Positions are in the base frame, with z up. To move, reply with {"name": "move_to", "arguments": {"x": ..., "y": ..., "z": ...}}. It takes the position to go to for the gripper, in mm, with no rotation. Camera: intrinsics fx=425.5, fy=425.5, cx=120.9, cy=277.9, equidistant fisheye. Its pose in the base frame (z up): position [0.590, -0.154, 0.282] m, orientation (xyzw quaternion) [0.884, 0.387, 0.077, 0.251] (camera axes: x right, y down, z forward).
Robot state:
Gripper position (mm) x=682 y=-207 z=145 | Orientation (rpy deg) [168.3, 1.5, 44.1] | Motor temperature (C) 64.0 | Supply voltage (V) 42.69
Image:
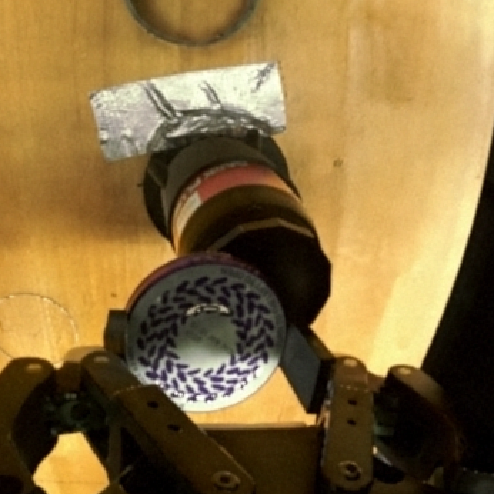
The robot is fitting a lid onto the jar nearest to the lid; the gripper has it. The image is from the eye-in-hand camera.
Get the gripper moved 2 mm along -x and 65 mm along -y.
{"name": "move_to", "arguments": {"x": 680, "y": -272, "z": 145}}
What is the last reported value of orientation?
[168.3, 1.5, 44.1]
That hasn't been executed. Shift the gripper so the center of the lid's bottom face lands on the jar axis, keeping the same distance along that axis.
{"name": "move_to", "arguments": {"x": 692, "y": -179, "z": 145}}
